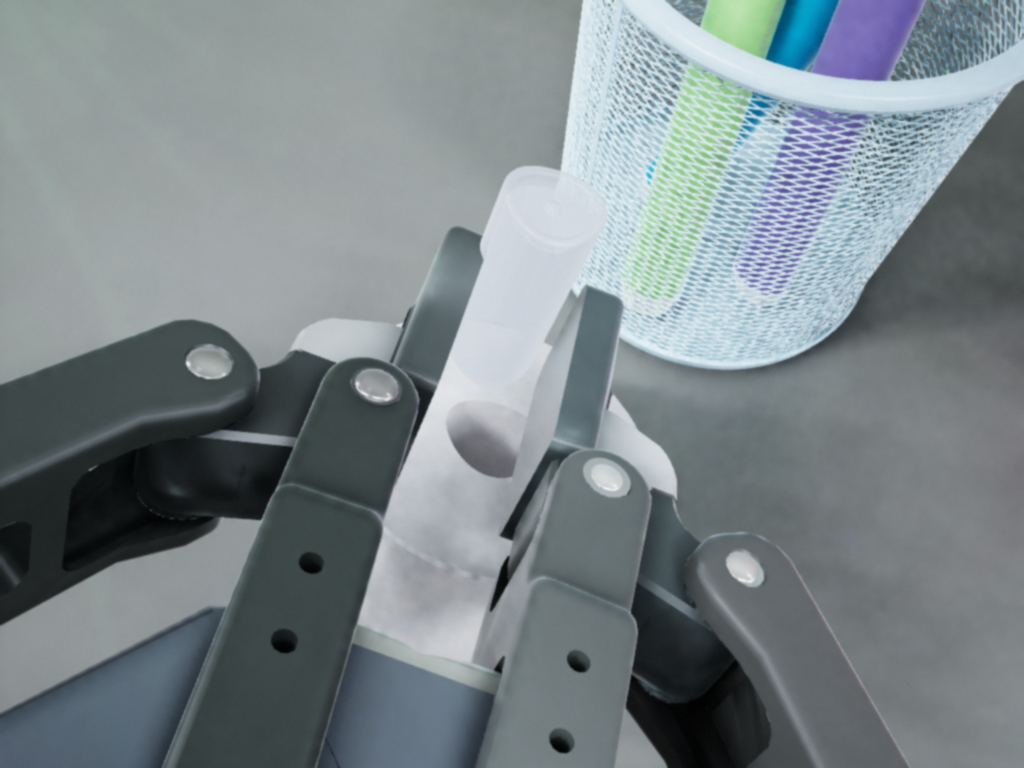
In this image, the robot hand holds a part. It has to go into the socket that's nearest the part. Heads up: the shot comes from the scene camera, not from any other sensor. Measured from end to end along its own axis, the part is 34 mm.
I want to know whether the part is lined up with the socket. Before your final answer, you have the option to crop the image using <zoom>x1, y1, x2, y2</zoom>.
<zoom>260, 30, 770, 540</zoom>
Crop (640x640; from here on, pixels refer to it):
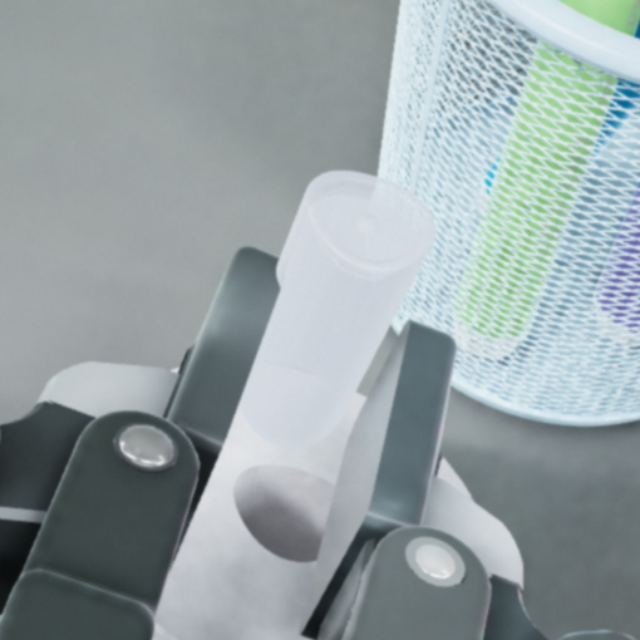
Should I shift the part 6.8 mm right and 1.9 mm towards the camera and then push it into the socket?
Not yet. Tilt the part's tail end 9 deg away from the camera, pivoting on its leading end. Then make that move, and guide it straight in.
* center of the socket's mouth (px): (293, 510)
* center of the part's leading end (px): (288, 400)
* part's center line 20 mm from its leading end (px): (333, 300)
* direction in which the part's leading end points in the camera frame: [-0.29, 0.57, 0.77]
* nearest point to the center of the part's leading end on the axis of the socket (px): (331, 430)
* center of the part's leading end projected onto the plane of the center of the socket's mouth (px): (253, 482)
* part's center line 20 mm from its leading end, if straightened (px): (337, 285)
